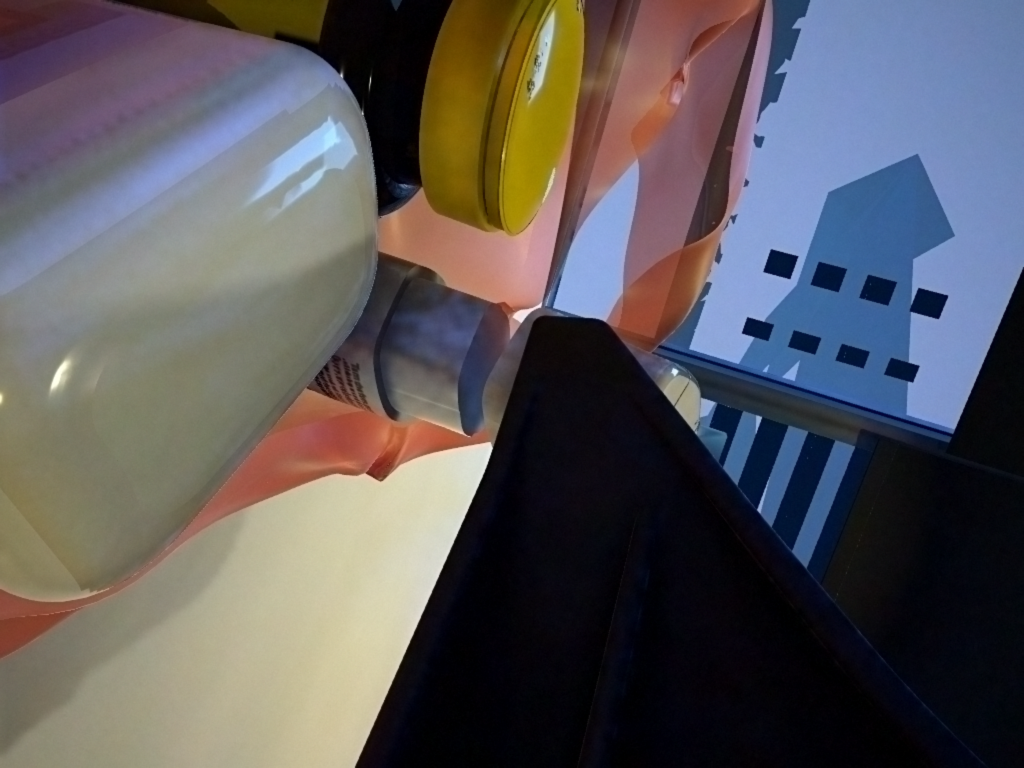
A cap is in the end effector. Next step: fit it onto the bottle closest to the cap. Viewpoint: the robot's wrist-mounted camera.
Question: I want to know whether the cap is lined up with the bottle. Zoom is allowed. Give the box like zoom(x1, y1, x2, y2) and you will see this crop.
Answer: zoom(350, 200, 610, 460)
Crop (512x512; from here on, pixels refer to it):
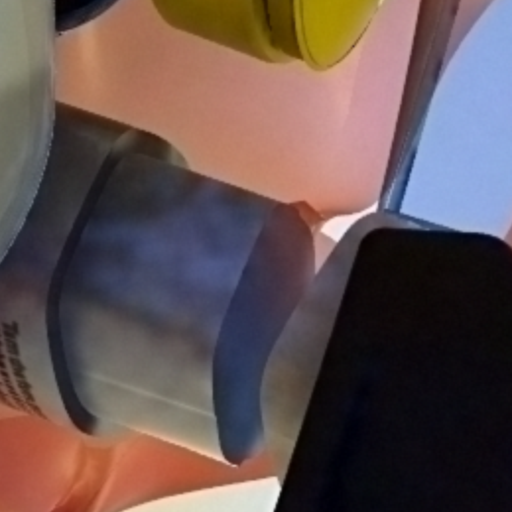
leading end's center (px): (378, 386)
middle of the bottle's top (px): (269, 343)
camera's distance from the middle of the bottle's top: 13.5 cm
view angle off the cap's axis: 66 degrees
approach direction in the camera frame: [-0.93, -0.32, 0.18]
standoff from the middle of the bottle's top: 12.5 mm
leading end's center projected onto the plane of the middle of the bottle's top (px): (263, 346)

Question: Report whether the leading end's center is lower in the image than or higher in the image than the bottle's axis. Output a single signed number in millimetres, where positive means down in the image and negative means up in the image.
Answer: 0.6

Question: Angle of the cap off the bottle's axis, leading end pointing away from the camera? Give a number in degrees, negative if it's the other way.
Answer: 17

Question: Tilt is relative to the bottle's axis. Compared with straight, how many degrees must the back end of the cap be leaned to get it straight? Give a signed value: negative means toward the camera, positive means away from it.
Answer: +17°

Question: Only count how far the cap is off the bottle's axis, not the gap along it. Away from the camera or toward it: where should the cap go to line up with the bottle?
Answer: Away from it

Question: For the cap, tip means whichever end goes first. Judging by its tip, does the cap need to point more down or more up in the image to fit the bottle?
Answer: down

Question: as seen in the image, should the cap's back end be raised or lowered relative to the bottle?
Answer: it should be raised.
